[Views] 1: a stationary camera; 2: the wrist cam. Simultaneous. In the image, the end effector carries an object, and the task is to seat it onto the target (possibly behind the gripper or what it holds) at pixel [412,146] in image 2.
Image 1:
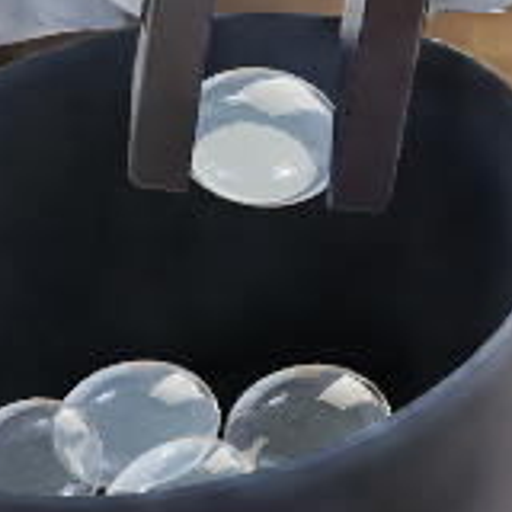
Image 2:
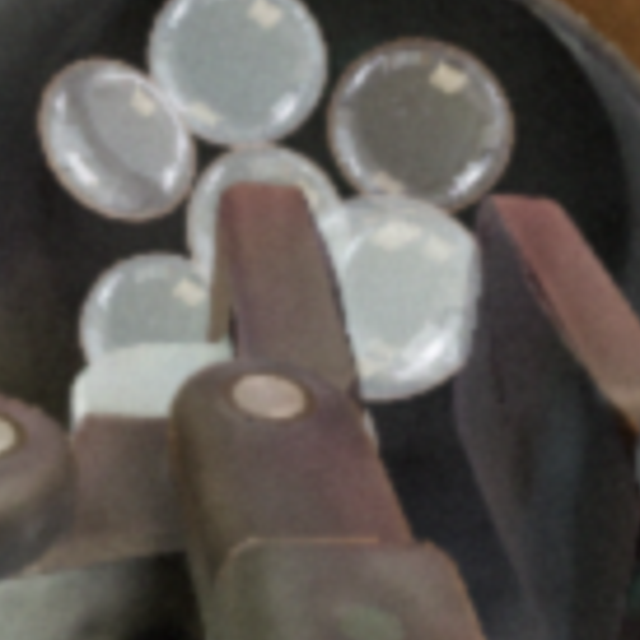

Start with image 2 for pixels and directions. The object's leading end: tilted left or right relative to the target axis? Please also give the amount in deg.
Left, 17°
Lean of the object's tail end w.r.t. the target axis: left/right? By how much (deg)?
Right, 17°
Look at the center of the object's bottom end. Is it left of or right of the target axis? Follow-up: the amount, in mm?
0 mm
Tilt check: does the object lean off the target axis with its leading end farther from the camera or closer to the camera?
Closer
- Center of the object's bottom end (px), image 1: (256, 160)
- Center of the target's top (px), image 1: (300, 391)
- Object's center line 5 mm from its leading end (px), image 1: (262, 127)
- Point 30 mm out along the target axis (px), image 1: (258, 178)
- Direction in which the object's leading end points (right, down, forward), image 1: [-0.18, 0.73, 0.66]
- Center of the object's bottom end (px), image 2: (372, 277)
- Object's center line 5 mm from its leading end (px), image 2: (380, 308)
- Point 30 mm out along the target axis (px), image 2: (374, 262)
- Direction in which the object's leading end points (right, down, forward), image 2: [0.00, -0.37, 0.93]
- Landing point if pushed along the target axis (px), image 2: (414, 148)
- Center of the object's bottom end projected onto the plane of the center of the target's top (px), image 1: (302, 392)
